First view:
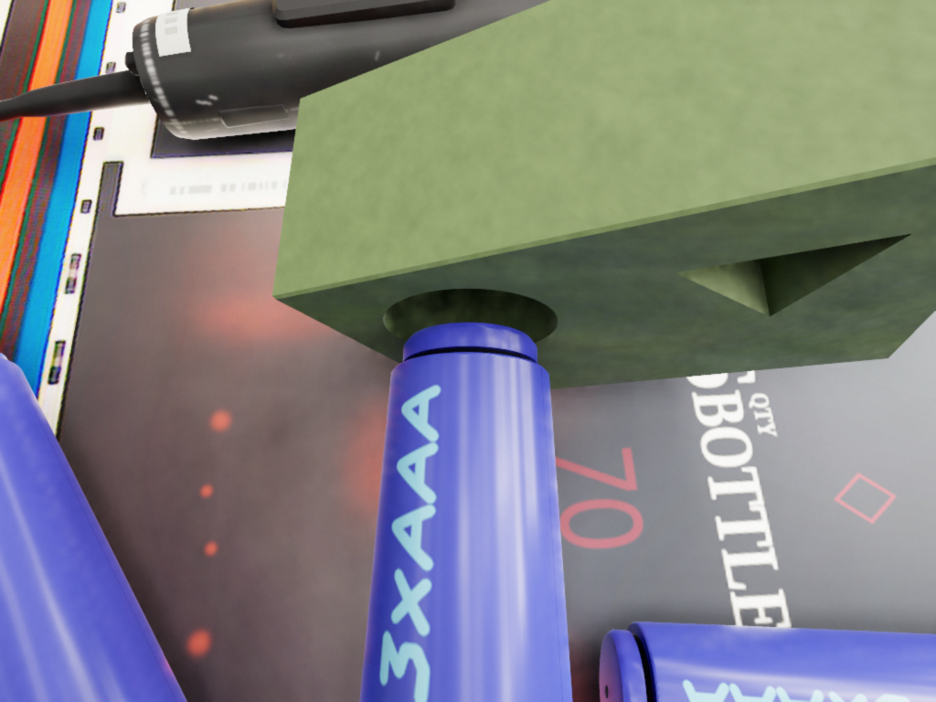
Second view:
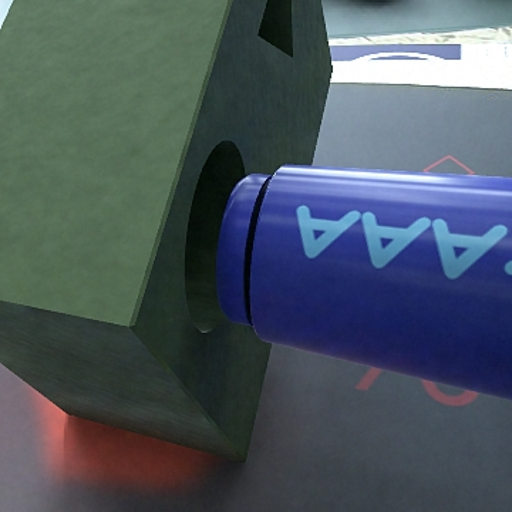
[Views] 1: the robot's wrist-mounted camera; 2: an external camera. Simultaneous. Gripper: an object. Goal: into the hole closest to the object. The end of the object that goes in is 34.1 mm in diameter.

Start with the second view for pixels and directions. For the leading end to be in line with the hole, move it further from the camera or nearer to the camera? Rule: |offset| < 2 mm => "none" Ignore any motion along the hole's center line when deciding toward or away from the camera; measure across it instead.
none

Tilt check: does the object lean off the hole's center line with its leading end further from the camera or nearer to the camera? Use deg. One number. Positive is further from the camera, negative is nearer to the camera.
0
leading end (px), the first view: (470, 339)
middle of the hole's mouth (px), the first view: (470, 325)
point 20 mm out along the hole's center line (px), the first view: (469, 420)
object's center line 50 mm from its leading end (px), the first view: (467, 601)
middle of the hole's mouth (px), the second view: (219, 236)
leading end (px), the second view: (233, 246)
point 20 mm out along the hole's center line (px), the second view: (330, 251)
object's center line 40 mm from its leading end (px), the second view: (474, 281)
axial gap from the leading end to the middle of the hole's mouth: 2 mm
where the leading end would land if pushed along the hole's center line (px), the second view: (220, 244)
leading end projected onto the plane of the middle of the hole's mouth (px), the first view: (470, 328)
